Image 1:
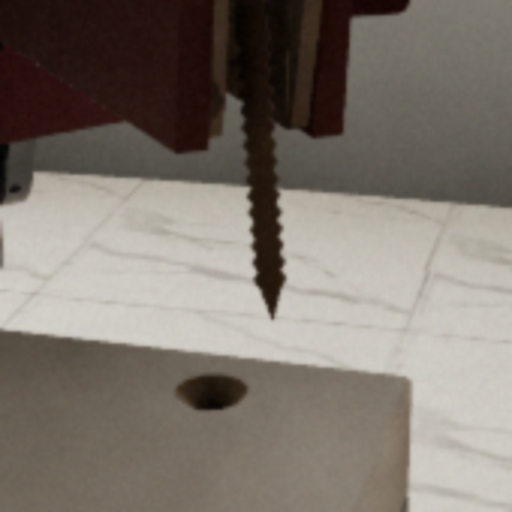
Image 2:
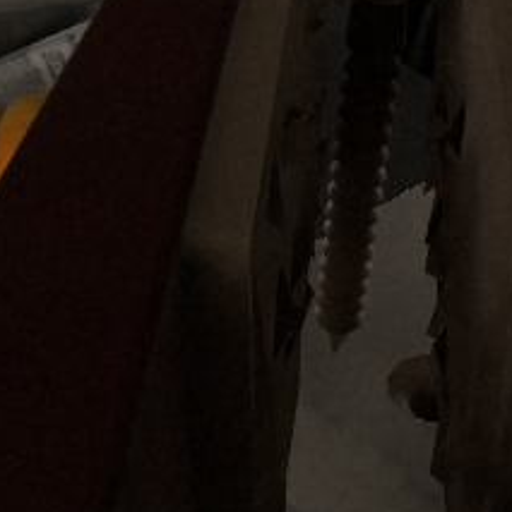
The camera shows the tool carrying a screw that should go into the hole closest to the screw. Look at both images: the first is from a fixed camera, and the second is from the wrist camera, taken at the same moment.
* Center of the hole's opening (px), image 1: (211, 392)
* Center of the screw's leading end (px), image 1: (273, 322)
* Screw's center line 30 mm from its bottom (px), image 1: (251, 40)
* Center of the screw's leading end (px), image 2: (333, 354)
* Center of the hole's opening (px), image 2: (435, 388)
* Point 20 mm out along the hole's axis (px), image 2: (475, 194)
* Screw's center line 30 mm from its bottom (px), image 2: (375, 41)
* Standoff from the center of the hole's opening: 5.1 mm
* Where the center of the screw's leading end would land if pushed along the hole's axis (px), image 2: (327, 399)
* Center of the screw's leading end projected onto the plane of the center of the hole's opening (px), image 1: (273, 365)
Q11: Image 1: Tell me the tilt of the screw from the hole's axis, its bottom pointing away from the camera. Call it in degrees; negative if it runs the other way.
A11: -6
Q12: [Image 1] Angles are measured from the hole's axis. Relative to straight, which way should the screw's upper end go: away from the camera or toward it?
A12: Its upper end should go toward the camera.
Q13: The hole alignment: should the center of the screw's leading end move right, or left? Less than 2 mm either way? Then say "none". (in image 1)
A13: Left
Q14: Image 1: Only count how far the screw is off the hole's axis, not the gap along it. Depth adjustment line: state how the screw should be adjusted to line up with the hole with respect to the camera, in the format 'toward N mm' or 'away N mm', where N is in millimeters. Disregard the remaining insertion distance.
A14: toward 5.6 mm
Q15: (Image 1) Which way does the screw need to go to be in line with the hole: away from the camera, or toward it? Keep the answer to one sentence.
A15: It needs to go toward the camera.
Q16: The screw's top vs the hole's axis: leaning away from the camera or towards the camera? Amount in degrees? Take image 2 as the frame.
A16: Towards, 7°
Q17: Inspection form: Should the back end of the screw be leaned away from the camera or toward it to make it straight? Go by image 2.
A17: The back end should be leaned 7° away from the camera.
